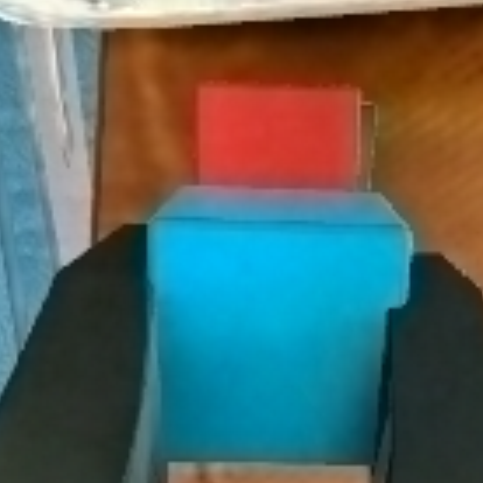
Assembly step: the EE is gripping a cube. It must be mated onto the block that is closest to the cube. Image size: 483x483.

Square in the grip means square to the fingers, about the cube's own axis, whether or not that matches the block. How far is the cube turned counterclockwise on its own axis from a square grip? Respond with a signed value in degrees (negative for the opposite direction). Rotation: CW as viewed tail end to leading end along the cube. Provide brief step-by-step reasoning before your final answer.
Across its leading end, its midline runs from (176, 286) to (378, 292)
Square in the fingers, that would run from (176, 287) to (378, 291)
So it's rolled about 1° clockwise
Answer: -1
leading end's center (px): (277, 289)
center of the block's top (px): (275, 254)
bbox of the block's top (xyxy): [191, 82, 361, 410]
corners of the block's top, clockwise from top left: (191, 82), (361, 86), (352, 410), (195, 409)
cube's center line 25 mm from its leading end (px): (276, 340)
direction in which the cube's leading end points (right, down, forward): [-0.04, -0.28, 0.96]
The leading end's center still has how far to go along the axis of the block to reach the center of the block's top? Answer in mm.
Can't tell exactly from nearly end-on: roughly 28 to 45 mm. A look from the side would settle it.
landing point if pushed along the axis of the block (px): (278, 255)
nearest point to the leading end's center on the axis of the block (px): (274, 287)
